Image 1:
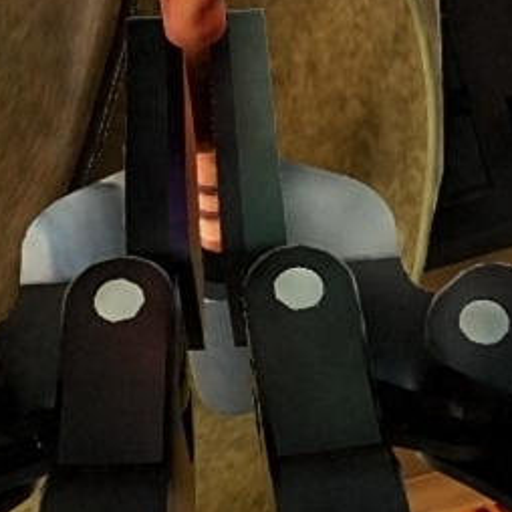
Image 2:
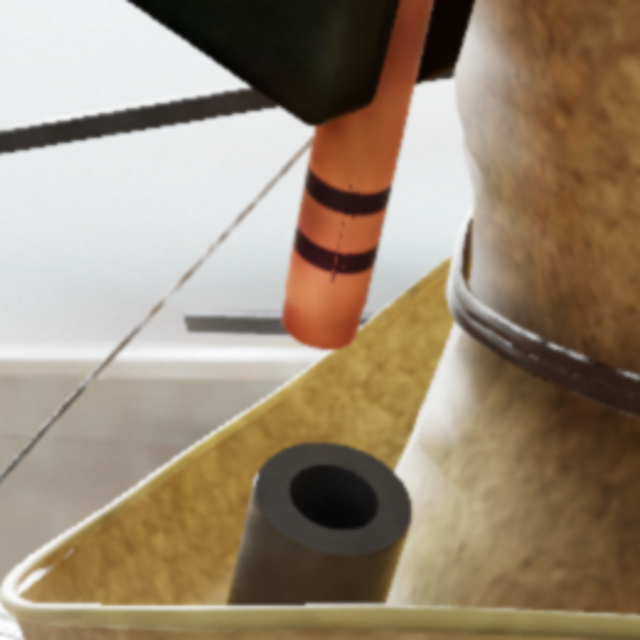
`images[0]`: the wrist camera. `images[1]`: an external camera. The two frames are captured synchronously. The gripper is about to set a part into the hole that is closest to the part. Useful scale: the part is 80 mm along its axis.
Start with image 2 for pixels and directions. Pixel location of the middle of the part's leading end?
[318, 328]
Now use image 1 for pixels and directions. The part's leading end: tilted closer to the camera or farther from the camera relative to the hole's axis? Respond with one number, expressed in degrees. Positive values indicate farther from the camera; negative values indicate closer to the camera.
2.0
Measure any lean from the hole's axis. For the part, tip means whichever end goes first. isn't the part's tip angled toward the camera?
no
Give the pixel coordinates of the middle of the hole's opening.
[221, 260]
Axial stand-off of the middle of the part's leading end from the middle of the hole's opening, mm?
17.8 mm
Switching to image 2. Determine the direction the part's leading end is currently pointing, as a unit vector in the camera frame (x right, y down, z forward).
[-0.12, 0.76, 0.64]
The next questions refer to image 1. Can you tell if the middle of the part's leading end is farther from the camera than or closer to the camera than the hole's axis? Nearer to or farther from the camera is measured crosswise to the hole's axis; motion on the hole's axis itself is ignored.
Closer
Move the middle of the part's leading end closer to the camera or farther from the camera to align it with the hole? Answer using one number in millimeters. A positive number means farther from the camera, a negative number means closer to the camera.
6.5
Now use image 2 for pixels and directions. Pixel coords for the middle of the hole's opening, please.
[333, 497]
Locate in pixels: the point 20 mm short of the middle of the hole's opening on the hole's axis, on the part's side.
[374, 346]
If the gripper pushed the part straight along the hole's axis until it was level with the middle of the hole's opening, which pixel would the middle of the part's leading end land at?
[286, 461]
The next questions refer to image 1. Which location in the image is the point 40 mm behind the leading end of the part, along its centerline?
[199, 64]
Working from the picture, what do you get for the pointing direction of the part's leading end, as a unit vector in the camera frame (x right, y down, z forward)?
[0.03, 0.60, 0.80]
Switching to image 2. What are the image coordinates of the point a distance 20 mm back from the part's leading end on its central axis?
[355, 151]
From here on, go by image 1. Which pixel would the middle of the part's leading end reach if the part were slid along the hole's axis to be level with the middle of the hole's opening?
[225, 293]
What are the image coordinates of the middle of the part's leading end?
[218, 232]
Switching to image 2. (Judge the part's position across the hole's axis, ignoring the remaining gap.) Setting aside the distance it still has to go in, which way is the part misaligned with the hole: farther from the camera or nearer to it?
Farther
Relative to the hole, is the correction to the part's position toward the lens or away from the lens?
Toward the lens
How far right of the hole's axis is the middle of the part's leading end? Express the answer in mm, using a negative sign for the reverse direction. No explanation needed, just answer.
-5.6
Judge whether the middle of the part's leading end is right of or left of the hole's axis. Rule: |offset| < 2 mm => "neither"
Left
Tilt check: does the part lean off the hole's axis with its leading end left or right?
Right
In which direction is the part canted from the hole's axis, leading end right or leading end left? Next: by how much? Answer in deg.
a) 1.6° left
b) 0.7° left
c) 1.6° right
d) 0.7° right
c
